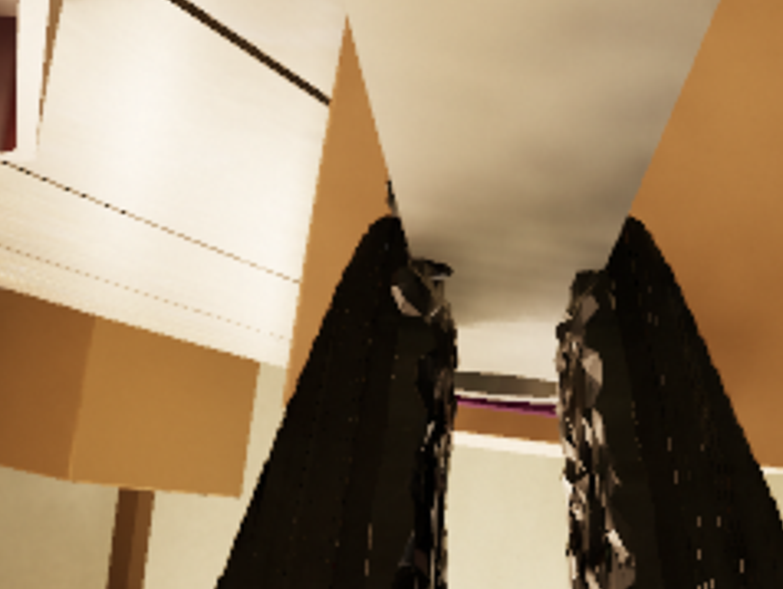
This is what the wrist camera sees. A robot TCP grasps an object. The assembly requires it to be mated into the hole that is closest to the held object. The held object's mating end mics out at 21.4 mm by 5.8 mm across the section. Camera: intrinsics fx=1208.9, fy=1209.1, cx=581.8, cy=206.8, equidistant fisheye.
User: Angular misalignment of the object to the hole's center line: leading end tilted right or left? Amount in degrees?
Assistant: 0°

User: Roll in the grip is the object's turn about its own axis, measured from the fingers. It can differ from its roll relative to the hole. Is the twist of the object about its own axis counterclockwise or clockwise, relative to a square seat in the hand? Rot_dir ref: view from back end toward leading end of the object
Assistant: clockwise

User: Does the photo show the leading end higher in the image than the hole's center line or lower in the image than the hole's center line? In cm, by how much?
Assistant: 0.0 cm

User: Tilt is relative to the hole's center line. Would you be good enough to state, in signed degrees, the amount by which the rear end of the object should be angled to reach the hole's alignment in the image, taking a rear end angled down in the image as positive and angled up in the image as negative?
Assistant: +3°

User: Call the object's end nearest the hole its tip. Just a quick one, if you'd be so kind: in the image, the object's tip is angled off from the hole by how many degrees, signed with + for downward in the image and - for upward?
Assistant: +3°

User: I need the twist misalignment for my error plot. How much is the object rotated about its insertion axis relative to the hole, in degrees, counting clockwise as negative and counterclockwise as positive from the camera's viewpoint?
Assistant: 2°

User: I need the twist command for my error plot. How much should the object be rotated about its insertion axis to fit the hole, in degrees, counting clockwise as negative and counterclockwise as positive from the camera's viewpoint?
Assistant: -2°

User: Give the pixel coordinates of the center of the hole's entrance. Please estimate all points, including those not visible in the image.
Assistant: [560, 376]

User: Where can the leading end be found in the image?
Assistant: [499, 371]

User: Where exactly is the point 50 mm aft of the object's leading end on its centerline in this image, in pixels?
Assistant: [509, 252]

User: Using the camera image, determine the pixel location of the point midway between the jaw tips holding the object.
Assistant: [506, 240]

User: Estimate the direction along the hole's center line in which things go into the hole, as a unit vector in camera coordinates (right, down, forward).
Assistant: [-0.07, 0.22, 0.97]

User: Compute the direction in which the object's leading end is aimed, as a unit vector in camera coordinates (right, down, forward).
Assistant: [-0.08, 0.27, 0.96]

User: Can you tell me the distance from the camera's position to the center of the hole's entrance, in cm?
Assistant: 12.7 cm

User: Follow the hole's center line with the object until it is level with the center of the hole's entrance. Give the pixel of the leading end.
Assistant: [499, 375]
